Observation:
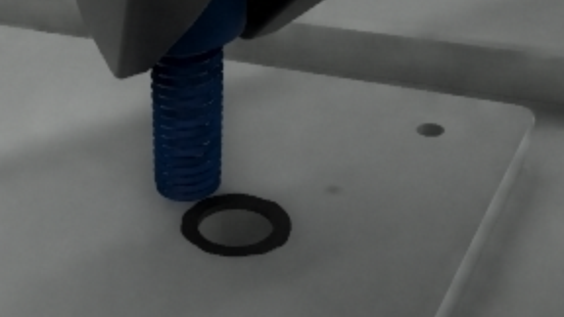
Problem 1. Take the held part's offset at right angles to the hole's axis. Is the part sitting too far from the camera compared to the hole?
Yes
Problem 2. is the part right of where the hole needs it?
no
